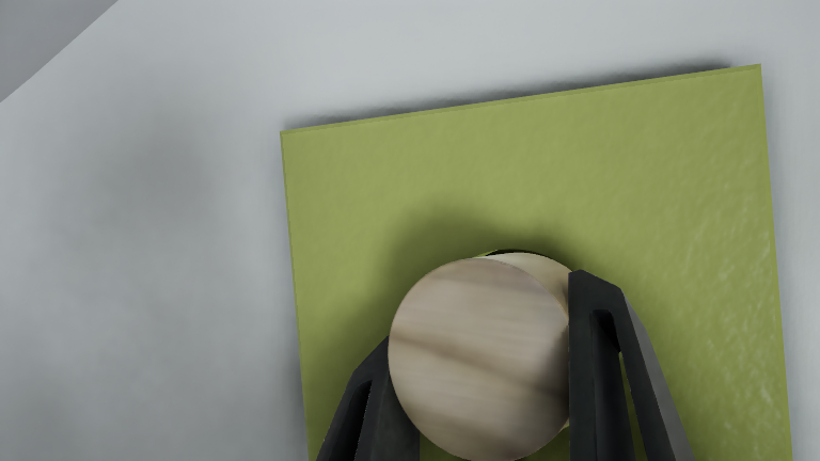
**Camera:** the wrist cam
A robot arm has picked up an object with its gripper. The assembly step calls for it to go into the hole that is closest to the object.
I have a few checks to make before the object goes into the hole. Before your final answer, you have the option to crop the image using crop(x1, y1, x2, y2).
crop(310, 21, 750, 461)
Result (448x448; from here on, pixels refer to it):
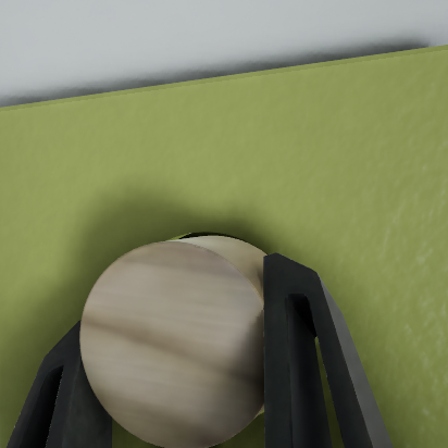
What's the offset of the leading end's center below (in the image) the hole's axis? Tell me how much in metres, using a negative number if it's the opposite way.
-0.0025
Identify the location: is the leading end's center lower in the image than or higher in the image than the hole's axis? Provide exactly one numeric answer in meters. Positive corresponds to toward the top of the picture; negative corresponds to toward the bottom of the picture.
0.0025
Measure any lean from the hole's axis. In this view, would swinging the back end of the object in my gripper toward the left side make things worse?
Yes
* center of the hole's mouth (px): (207, 328)
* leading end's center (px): (215, 325)
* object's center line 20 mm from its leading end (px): (175, 344)
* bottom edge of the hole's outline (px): (206, 424)
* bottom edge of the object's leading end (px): (213, 414)
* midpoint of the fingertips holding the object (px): (184, 304)
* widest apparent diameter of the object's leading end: 183 px
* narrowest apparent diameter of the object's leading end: 169 px
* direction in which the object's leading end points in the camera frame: [0.43, -0.02, 0.90]
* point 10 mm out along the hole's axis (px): (193, 338)
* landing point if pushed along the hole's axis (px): (226, 316)
